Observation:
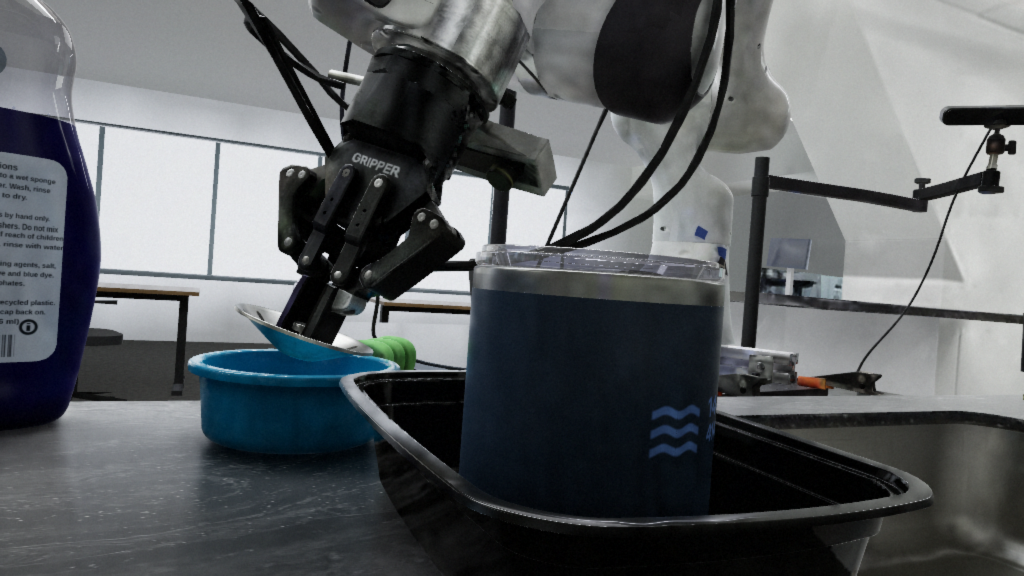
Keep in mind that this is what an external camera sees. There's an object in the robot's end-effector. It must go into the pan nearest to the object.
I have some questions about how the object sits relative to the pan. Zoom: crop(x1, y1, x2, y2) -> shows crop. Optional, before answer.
crop(200, 120, 570, 490)
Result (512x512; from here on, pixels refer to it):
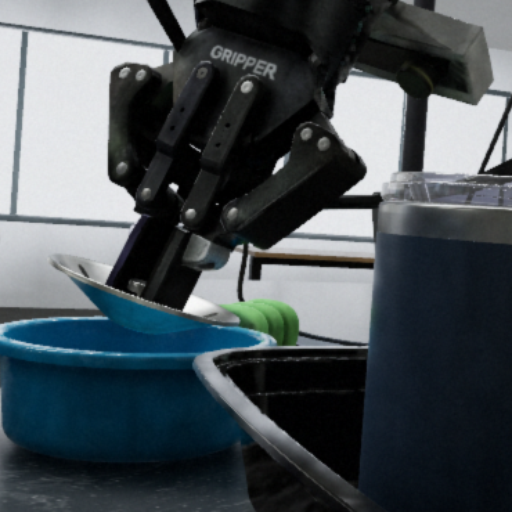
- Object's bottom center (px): (131, 328)
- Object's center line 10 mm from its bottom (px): (140, 306)
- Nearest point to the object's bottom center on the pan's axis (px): (137, 327)
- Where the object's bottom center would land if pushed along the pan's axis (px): (131, 334)

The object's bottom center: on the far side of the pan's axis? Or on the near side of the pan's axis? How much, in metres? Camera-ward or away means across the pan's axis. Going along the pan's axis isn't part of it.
Hard to tell from this view: somewhere between 0.0160 m to the near side and 0.0030 m to the far side. A closer look or another angle would help.
